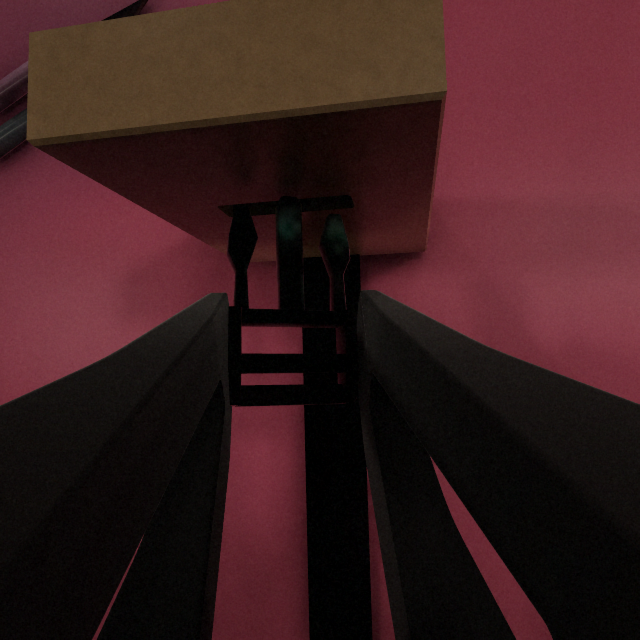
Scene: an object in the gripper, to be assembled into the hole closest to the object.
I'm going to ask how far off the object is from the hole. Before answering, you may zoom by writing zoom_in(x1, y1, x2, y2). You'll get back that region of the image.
zoom_in(150, 40, 530, 420)
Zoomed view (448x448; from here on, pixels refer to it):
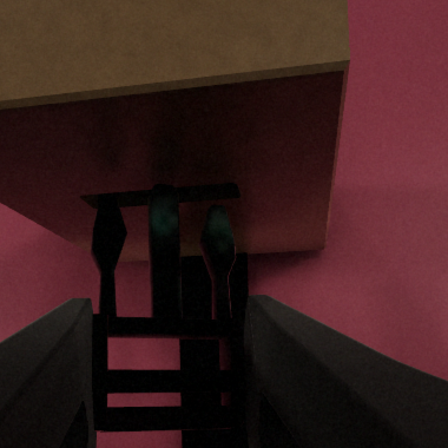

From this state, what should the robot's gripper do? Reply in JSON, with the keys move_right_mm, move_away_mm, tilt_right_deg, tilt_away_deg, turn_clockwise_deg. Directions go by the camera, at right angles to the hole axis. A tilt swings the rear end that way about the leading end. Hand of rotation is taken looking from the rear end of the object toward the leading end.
{"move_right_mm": -0.3, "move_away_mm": 7.1, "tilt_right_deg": 0, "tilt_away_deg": 7, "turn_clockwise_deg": -26}

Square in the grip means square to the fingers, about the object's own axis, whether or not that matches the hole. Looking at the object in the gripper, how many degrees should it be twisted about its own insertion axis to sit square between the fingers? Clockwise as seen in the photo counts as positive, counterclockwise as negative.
-12°

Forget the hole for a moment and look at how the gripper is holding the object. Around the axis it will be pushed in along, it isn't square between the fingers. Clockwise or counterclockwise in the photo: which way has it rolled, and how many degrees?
clockwise, 12 degrees
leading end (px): [162, 188]
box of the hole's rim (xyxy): [77, 182, 242, 209]
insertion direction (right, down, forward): [-0.02, -1.00, 0.08]
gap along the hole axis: 1 mm
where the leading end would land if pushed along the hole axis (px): [162, 182]
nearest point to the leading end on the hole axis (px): [161, 202]
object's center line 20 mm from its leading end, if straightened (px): [165, 321]
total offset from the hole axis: 7 mm
